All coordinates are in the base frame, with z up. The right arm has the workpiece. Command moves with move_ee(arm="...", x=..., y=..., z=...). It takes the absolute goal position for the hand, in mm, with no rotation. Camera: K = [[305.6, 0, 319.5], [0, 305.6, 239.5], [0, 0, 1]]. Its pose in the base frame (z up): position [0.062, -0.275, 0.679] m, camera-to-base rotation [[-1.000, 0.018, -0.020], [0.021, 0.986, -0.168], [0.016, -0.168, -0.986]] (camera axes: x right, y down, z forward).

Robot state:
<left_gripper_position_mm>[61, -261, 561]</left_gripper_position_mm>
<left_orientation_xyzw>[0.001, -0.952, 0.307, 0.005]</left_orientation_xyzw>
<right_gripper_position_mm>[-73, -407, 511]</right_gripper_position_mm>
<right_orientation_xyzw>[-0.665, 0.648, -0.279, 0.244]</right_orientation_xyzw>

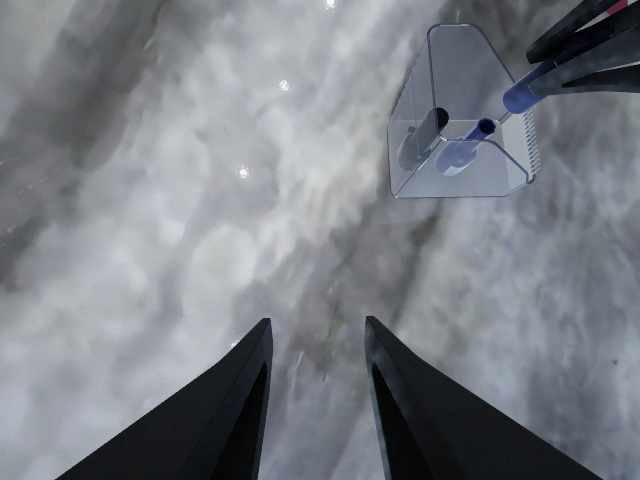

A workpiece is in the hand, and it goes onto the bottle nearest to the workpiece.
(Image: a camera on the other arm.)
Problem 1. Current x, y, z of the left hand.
[61, -261, 561]

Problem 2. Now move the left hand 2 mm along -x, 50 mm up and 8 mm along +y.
move_ee(arm="left", x=59, y=-253, z=611)

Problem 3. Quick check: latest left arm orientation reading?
[0.001, -0.952, 0.307, 0.005]

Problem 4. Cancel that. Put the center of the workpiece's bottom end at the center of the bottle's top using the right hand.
move_ee(arm="right", x=-71, y=-407, z=476)
